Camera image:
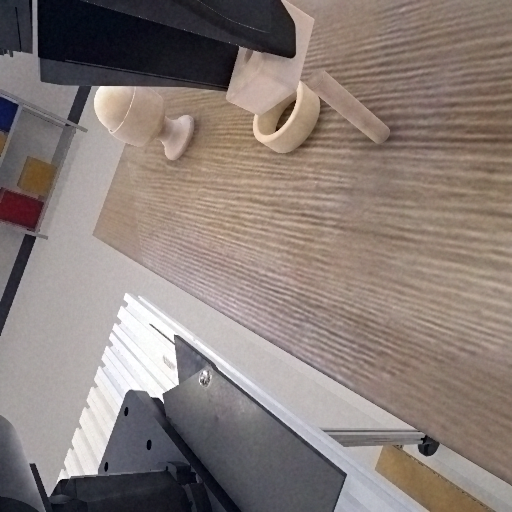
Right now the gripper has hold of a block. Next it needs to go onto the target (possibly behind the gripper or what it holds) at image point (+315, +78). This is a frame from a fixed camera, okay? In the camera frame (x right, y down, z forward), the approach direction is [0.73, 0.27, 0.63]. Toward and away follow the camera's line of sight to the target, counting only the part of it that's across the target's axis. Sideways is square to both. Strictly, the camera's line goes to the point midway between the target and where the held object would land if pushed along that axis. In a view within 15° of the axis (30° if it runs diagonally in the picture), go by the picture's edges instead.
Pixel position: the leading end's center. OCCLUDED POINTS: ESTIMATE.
(284, 71)
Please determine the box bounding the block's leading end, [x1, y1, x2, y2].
[258, 17, 315, 118]
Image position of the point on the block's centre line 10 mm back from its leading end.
(262, 59)
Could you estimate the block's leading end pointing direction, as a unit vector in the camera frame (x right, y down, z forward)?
[0.86, 0.28, 0.42]
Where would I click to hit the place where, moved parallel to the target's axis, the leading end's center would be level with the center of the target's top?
(307, 90)
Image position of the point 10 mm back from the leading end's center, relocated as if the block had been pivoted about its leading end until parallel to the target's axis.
(266, 56)
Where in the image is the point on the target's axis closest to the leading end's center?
(292, 58)
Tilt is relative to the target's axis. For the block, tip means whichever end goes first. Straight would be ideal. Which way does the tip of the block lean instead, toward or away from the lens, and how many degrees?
Toward the lens, 11°
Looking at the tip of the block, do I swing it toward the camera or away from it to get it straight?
Away
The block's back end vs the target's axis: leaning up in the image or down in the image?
Down
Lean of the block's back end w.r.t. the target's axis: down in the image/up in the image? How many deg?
Down, 9°
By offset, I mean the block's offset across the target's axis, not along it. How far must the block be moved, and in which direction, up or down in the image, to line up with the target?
5 mm up
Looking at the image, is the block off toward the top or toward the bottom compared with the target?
It's off toward the bottom of the image.
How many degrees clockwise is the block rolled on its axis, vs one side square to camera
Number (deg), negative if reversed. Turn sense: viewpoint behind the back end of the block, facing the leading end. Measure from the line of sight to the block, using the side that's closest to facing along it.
-35
